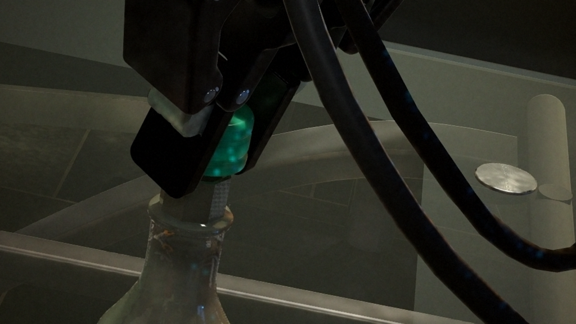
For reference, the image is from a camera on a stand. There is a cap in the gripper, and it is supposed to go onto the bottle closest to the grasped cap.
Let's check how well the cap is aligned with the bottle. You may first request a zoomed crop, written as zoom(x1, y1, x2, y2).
zoom(140, 100, 270, 230)
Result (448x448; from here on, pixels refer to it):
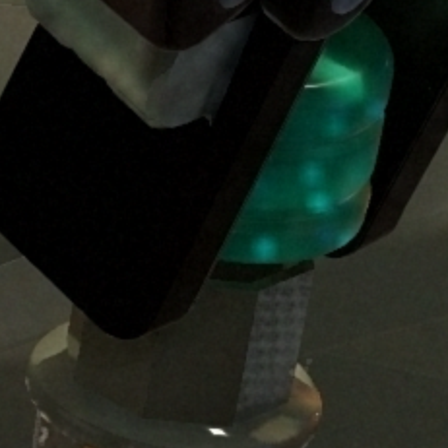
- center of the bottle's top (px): (202, 235)
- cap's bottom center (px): (218, 195)
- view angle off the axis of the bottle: 64 degrees
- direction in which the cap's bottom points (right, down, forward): [-0.20, 0.88, 0.44]
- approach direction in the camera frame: [-0.18, 0.89, 0.43]
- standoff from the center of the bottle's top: 6 mm

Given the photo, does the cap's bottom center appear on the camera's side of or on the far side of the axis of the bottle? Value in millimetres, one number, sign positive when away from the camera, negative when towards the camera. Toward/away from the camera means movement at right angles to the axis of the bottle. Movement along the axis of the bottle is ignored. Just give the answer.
-3

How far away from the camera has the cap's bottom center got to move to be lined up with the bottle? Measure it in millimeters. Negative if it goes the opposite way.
3

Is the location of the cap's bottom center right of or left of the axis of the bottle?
right

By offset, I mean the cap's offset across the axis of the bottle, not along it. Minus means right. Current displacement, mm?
-1 mm
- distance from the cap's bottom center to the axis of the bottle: 3 mm
